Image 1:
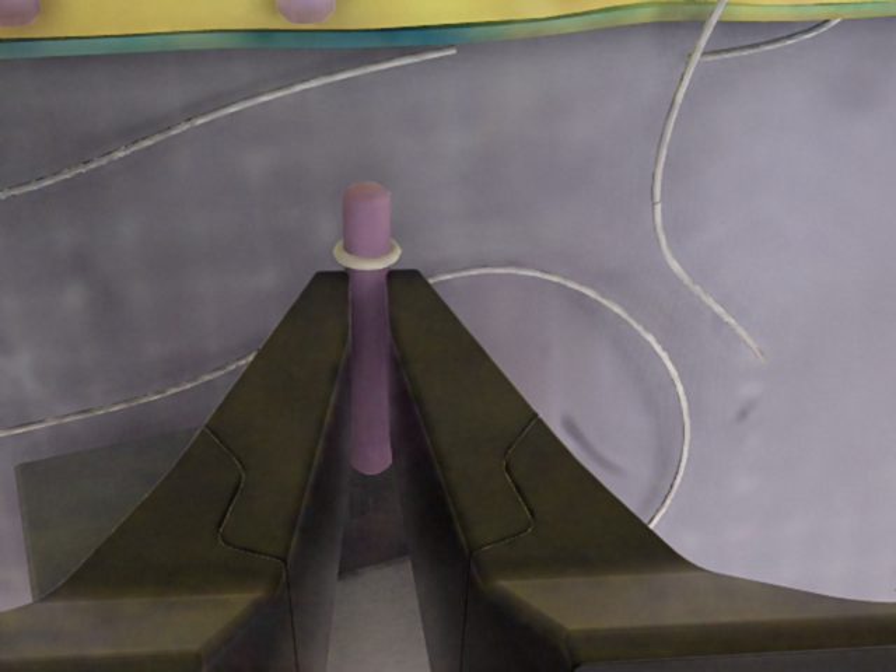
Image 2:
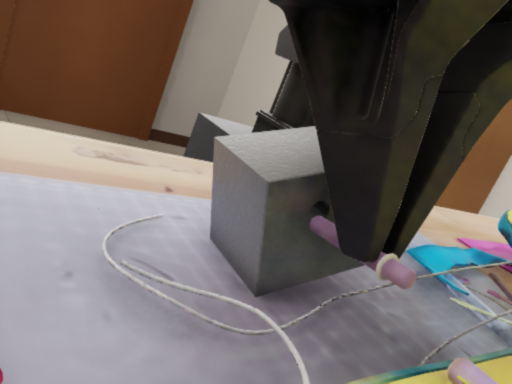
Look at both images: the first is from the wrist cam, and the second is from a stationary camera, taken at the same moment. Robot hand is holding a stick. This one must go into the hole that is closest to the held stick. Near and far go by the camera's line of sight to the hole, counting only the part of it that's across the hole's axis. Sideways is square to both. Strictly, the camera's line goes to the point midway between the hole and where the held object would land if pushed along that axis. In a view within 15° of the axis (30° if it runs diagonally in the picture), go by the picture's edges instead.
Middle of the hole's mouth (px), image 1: [341, 503]
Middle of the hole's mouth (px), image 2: [319, 211]
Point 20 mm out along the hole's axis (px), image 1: [334, 369]
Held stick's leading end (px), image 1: [371, 465]

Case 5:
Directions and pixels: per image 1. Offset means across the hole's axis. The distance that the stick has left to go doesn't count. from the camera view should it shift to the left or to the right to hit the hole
to the left

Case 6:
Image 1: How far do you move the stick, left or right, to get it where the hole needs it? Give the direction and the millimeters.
4.2 mm left
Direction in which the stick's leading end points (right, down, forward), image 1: [-0.02, 0.86, 0.51]

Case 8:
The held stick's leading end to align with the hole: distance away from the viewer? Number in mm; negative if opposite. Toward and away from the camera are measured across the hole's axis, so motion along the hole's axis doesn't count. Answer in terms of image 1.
-2.2
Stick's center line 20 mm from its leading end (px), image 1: [368, 338]
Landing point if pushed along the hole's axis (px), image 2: [307, 216]
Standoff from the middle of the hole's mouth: 4.4 mm

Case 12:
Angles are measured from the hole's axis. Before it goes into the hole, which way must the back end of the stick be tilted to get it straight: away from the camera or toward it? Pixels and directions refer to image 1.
The back end must be tilted 6.9° away from the camera.

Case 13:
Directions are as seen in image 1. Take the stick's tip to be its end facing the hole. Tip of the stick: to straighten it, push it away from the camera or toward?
Toward
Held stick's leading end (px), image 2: [314, 222]
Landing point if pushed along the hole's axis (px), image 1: [372, 492]
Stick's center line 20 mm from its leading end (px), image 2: [357, 248]
